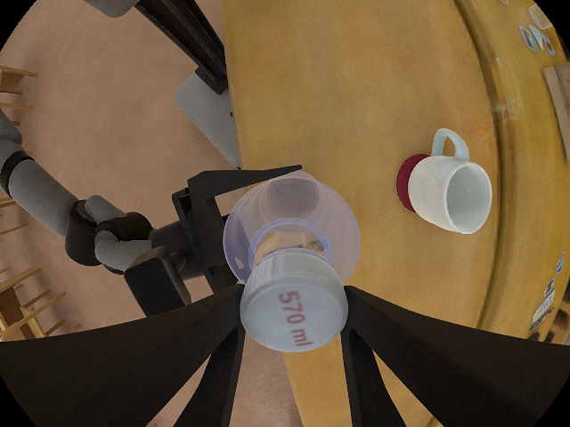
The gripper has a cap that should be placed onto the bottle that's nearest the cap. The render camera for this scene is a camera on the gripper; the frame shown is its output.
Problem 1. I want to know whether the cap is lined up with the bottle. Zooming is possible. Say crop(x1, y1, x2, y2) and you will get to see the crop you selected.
crop(220, 180, 370, 330)
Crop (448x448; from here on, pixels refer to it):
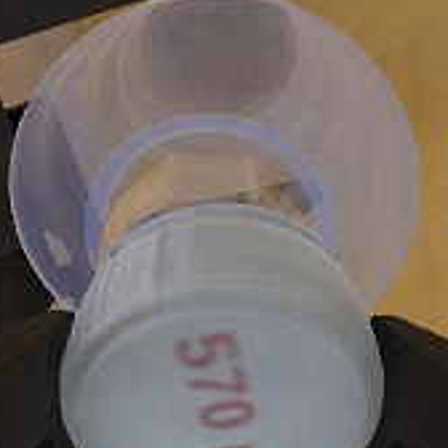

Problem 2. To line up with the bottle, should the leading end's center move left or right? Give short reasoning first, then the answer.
Leading end at (220, 318), bottle at (204, 290)
Gap along the axis ≈ 1.9 mm
Pushed straight on, it lands at (220, 310)
Its miss has a component of 17.3 px right
Scale that way ≈ 8.19 px/mm
Offset = 17.3 / 8.19 = 2.1 mm
=> Left

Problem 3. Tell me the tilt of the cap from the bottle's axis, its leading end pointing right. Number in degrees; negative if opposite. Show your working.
Leading end at (220, 318)
10 mm back along its center line: (221, 370)
If it were straight, that would be at (219, 363)
The difference has a component of 2.0 px right
At about 9.3 px/mm, that's 2.0 / 9.3 = 0.2 mm
Its back end leans asin(0.2 / 10) = 1° that way, so its leading end points left
=> -1

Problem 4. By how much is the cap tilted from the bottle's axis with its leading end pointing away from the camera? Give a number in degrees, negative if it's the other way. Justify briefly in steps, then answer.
If it were straight, the cap would be seen about 30° from end-on
It's seen about 35° from end-on
Its back end leans 35 - 30 = 5° farther from the camera, so its leading end points closer to the camera
=> -5

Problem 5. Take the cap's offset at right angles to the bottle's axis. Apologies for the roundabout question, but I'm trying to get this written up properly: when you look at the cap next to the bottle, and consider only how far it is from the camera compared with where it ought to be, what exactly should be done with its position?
Move it closer to the camera

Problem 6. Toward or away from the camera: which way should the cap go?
Toward the camera
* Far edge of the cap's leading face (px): (215, 413)
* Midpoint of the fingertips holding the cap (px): (221, 363)
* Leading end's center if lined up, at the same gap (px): (203, 297)
